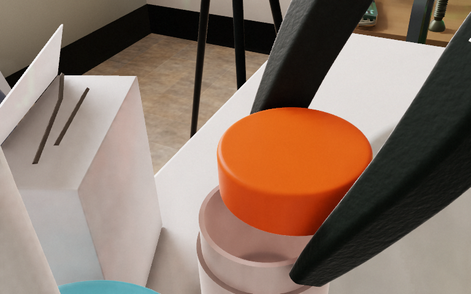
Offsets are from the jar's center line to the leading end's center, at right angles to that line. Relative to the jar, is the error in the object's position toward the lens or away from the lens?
Away from the lens

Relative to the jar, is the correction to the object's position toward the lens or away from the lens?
Toward the lens

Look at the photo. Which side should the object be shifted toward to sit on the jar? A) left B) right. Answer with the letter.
A

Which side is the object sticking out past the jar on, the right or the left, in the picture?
right
